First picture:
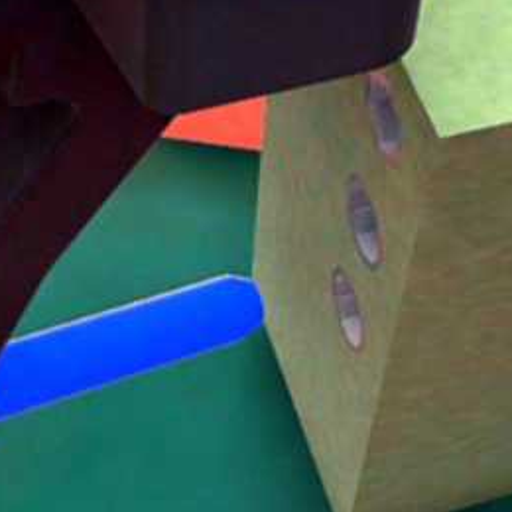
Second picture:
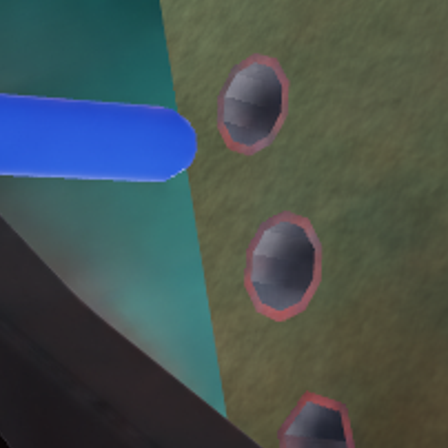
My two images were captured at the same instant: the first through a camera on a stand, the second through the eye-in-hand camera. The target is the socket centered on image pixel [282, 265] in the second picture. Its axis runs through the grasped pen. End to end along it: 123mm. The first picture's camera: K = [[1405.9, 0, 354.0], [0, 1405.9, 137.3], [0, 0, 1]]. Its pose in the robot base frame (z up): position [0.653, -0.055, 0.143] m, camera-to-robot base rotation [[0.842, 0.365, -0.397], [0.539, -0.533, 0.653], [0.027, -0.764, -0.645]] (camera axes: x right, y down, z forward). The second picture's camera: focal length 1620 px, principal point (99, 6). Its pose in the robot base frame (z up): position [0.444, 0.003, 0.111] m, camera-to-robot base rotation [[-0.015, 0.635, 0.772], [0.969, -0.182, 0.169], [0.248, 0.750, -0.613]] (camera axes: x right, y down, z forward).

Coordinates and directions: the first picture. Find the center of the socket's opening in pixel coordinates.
(363, 222)
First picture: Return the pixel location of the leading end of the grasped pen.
(253, 301)
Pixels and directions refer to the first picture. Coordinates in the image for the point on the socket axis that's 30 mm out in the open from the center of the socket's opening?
(104, 284)
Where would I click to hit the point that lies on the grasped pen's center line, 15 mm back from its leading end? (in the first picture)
(134, 339)
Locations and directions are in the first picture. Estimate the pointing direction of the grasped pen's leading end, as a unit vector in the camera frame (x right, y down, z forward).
[0.87, -0.24, 0.42]
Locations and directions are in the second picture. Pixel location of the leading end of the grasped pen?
(180, 145)
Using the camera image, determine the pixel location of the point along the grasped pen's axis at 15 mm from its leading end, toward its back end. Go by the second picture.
(60, 137)
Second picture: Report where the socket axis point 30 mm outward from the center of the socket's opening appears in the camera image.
(61, 221)
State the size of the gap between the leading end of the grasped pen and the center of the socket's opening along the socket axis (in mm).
12.5
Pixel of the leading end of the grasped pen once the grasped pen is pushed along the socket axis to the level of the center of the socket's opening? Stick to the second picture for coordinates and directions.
(265, 166)
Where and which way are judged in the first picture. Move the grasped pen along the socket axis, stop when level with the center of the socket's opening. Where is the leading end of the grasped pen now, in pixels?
(353, 276)
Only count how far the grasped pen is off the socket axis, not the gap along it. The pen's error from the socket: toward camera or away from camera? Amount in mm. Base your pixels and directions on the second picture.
Away from camera, 5.7 mm.
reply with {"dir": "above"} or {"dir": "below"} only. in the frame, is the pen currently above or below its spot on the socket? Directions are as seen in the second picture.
{"dir": "above"}
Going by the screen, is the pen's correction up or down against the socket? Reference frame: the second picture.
The correction is down on the screen.
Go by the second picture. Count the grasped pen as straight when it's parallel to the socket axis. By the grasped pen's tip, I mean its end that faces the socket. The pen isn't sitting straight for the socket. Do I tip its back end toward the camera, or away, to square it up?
Toward
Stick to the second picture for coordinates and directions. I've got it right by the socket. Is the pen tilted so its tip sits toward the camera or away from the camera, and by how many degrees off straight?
Tip toward the camera, 3°
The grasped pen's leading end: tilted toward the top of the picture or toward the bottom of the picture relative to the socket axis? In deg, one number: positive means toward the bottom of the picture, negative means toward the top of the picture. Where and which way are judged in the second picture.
-8
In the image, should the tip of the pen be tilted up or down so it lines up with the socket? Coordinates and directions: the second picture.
down
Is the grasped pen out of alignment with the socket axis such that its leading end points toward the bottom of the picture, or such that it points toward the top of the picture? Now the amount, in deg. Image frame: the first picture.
3° up
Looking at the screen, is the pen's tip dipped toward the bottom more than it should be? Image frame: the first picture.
No
